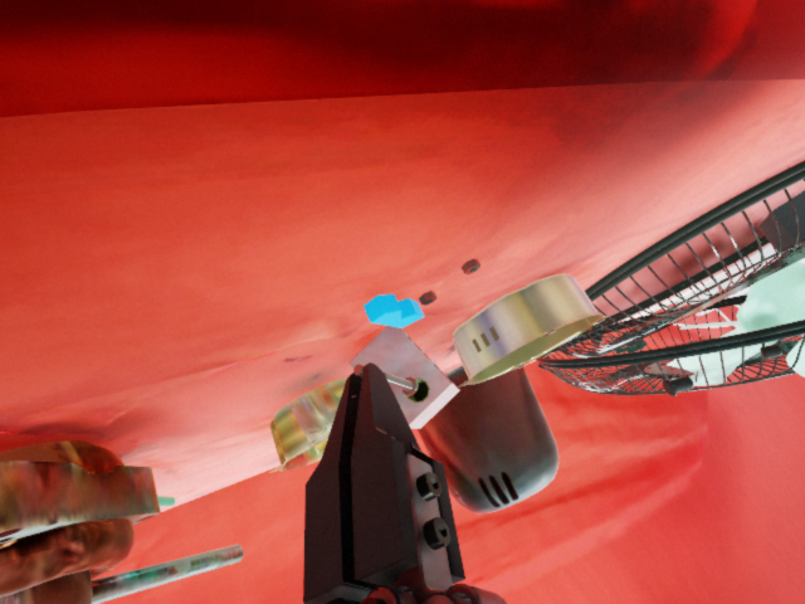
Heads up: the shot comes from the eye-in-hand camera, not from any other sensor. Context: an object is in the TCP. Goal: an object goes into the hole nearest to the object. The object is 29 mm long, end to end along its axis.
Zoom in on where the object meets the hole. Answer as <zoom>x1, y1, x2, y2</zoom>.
<zoom>350, 300, 480, 430</zoom>
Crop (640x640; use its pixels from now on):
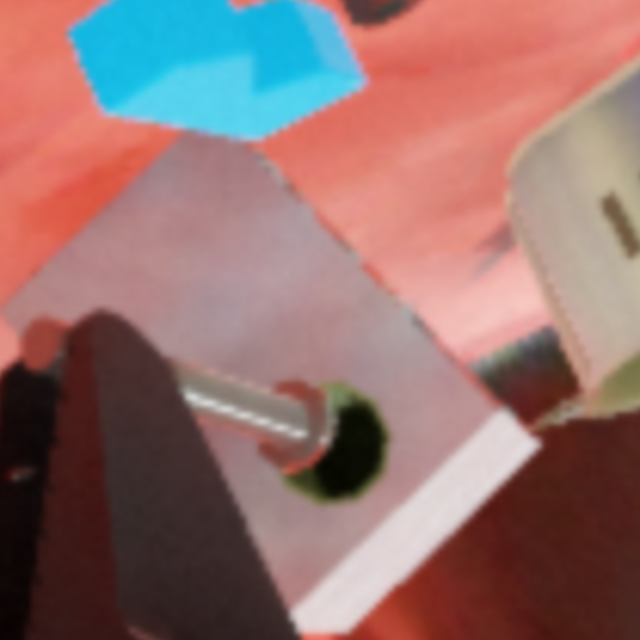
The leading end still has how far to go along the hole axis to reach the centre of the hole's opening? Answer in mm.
Can't tell exactly from nearly end-on: probably 11 to 30 mm. A look from the side would help.
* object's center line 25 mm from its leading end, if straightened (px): (230, 394)
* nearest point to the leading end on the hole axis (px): (270, 416)
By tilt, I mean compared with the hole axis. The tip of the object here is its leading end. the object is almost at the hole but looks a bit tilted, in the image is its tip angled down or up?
its tip is angled down.
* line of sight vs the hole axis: 11°
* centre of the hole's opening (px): (330, 443)
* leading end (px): (309, 429)
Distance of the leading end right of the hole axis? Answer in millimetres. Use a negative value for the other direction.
+2.8
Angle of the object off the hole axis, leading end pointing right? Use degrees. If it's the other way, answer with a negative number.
+24
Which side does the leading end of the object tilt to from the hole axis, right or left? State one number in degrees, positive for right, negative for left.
+24
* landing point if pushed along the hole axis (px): (365, 454)
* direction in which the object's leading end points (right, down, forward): [0.59, 0.32, 0.74]
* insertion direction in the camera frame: [0.21, 0.26, 0.94]
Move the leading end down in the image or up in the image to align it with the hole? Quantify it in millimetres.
up, 1.0 mm
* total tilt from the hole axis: 25°
